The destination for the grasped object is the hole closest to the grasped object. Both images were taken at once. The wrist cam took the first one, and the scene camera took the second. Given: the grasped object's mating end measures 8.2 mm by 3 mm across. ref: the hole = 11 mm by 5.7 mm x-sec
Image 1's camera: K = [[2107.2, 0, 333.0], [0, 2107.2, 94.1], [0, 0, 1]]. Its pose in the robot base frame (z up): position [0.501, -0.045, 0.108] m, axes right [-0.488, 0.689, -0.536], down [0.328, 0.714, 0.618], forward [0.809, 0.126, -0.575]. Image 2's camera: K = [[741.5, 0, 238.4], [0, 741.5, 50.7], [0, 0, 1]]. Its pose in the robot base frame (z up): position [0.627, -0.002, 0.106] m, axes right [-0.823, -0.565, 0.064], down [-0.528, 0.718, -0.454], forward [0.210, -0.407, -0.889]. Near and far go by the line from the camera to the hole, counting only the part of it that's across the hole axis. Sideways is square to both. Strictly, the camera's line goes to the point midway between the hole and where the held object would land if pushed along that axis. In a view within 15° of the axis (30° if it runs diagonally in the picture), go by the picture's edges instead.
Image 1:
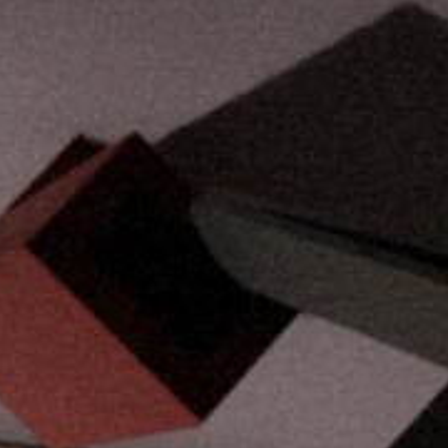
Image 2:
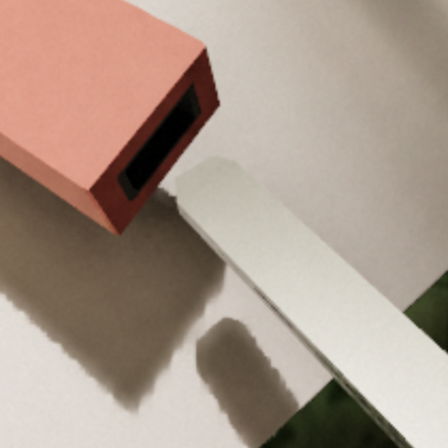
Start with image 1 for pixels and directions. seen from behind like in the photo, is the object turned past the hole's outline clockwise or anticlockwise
clockwise

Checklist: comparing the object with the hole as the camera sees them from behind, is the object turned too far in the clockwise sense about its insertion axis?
Yes

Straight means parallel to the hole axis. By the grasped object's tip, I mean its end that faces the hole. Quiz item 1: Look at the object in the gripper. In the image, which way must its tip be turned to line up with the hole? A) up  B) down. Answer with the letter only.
B

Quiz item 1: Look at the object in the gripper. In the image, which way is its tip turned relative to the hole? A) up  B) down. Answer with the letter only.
A

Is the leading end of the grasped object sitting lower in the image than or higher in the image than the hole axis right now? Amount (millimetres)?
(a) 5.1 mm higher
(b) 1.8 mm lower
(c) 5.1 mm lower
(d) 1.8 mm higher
d

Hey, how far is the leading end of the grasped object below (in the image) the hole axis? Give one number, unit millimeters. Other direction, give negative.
-1.8

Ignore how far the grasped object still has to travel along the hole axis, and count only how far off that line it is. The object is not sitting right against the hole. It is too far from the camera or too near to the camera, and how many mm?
Too far from the camera, by 3.7 mm.

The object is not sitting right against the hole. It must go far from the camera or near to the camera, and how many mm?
Near to the camera, by 3.7 mm.
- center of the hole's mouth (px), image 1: (169, 276)
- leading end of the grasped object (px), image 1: (214, 231)
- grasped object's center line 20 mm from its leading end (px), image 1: (326, 269)
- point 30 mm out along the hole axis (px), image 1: (308, 220)
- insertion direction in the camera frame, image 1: [-0.37, 0.20, 0.91]
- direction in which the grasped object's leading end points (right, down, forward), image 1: [-0.44, -0.07, 0.90]
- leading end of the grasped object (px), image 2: (193, 171)
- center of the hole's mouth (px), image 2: (161, 143)
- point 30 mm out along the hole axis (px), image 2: (411, 295)
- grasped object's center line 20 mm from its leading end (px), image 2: (317, 296)
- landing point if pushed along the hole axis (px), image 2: (169, 157)
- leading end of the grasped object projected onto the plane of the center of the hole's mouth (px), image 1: (201, 237)
